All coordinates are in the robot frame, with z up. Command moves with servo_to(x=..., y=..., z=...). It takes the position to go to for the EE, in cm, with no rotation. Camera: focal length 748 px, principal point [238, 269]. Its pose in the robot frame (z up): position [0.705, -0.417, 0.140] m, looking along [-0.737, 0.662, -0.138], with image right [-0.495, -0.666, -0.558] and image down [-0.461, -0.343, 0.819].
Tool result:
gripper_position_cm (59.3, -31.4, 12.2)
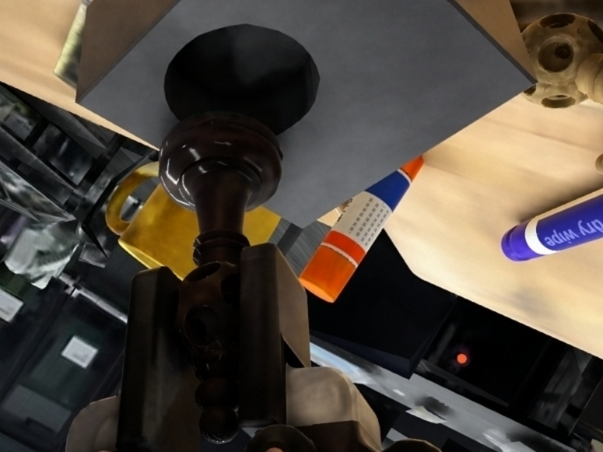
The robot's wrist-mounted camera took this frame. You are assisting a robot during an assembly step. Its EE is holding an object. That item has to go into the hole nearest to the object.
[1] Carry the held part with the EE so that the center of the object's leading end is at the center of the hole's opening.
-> servo_to(x=60.5, y=-32.1, z=11.1)
